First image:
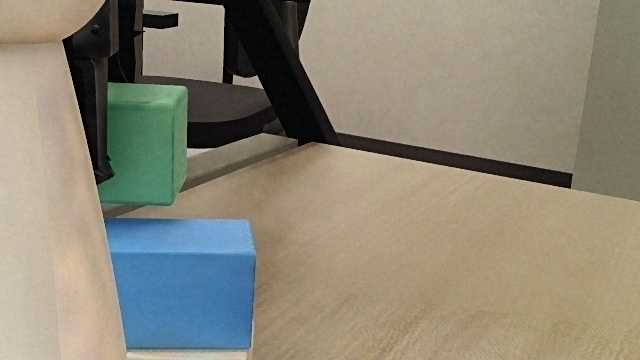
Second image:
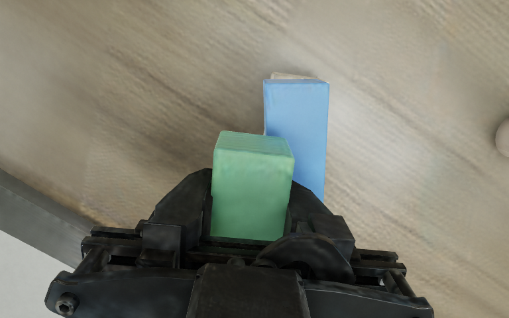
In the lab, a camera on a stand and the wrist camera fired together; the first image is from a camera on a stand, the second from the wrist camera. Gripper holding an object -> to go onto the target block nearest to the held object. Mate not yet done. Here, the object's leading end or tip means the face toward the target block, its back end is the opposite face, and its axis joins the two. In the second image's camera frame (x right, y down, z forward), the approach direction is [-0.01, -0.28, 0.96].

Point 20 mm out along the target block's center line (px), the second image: [303, 160]
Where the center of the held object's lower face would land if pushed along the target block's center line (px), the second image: [247, 189]
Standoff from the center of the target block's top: 5.6 mm
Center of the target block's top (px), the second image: [297, 147]
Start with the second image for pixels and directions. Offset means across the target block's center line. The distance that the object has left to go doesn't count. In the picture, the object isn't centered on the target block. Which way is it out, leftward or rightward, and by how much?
Leftward, 26.2 mm
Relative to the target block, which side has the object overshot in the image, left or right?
Left
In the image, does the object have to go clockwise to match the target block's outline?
No.
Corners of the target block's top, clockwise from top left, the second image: [264, 83], [330, 81], [326, 205], [267, 207]
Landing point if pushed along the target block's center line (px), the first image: [83, 206]
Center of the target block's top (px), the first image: [149, 233]
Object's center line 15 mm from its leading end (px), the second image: [247, 208]
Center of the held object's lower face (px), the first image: [83, 188]
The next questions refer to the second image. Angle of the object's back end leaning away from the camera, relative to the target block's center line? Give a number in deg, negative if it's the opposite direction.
1
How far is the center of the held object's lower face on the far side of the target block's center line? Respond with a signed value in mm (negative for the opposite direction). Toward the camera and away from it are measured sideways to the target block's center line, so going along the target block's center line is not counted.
16.1
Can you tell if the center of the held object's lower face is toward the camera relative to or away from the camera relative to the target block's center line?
Away
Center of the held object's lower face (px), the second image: [247, 194]
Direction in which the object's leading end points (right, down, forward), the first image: [-0.06, 0.96, 0.28]
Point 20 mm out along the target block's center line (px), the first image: [150, 163]
